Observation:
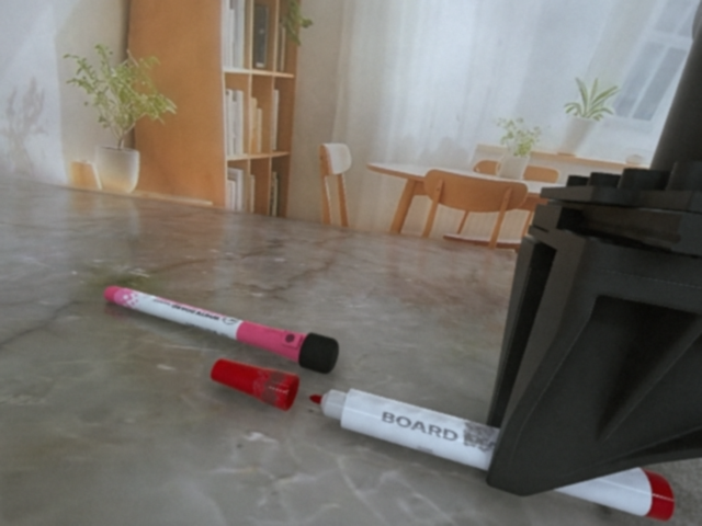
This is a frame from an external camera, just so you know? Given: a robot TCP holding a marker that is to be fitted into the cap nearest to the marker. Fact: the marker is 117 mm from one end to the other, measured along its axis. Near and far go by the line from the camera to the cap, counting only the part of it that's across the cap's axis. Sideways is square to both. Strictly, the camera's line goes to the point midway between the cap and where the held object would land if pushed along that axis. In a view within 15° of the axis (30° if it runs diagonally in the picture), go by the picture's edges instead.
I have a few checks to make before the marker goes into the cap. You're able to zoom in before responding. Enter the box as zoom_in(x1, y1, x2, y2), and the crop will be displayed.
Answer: zoom_in(260, 340, 380, 460)
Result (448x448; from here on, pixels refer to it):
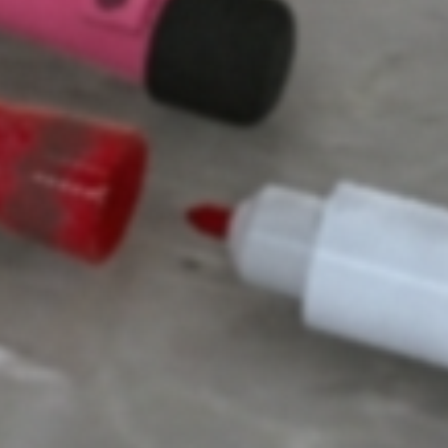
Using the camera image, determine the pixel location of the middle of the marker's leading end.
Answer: x=184, y=212
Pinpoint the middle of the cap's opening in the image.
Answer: x=121, y=198
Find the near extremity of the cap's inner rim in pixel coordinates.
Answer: x=103, y=193
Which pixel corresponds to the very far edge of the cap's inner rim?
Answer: x=137, y=203
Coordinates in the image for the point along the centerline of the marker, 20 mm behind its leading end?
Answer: x=371, y=265
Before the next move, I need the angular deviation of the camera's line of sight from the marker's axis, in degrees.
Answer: 75°
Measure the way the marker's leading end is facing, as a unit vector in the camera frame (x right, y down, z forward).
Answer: [-0.96, -0.18, 0.22]
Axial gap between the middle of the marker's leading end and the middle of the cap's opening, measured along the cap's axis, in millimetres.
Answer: 6.8 mm
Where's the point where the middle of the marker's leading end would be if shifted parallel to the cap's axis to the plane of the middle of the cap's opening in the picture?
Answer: x=124, y=193
